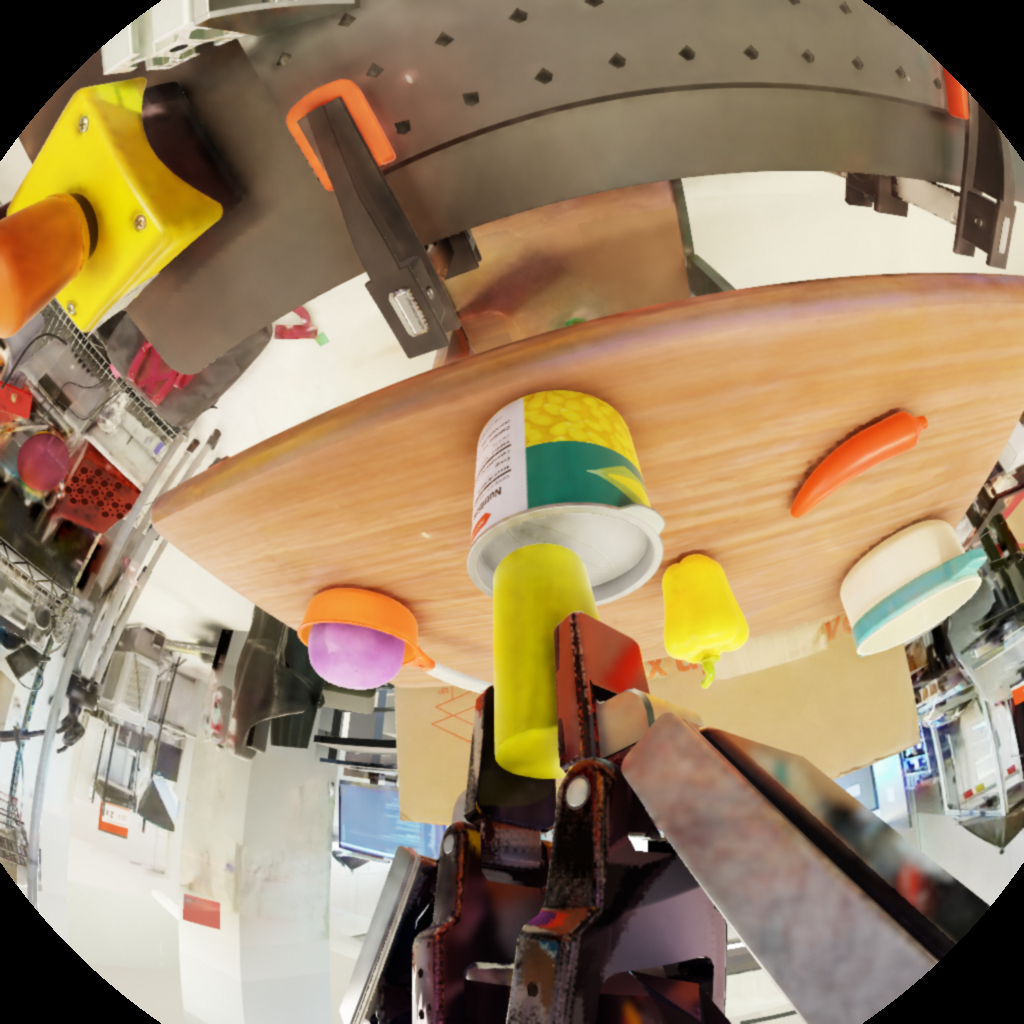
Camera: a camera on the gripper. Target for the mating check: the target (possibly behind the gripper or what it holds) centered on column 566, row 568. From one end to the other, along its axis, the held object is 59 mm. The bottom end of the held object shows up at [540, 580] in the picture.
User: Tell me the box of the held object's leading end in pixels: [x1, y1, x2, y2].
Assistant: [493, 542, 587, 612]

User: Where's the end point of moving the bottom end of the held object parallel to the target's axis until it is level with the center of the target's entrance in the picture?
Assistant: [539, 562]

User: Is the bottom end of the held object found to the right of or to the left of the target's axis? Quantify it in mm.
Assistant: 8.6 mm left

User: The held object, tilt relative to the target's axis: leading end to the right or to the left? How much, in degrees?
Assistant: 4° left

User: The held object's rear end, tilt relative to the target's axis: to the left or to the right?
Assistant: Right

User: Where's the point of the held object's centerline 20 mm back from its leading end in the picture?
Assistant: [546, 627]

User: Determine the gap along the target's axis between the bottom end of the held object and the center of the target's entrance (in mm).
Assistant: 6.8

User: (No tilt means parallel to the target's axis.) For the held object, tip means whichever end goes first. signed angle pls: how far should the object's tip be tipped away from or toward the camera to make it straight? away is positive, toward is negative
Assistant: -18°

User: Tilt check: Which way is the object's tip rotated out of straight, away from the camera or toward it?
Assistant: The tip is rotated 18° away from the camera.

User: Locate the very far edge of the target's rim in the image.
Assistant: [566, 607]

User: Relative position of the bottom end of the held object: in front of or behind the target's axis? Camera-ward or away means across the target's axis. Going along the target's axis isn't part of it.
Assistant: In front

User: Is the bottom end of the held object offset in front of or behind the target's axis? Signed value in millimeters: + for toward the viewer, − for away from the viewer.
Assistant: 5.6

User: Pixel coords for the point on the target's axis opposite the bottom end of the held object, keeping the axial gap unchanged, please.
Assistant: [567, 586]
